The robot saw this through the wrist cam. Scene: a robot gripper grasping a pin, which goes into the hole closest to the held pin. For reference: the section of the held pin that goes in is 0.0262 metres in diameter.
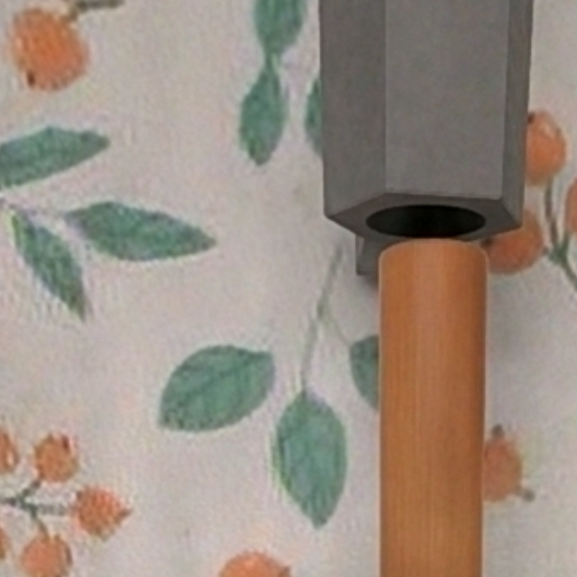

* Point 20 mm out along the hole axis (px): (424, 316)
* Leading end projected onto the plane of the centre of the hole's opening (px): (433, 224)
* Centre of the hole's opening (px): (425, 223)

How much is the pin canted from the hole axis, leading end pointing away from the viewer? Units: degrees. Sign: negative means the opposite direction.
5
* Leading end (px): (433, 255)
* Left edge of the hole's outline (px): (364, 223)
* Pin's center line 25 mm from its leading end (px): (432, 367)
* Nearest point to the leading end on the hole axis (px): (425, 255)

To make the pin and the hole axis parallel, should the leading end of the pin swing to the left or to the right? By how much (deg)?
0 deg

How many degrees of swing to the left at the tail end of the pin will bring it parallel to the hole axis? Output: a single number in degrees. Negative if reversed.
0
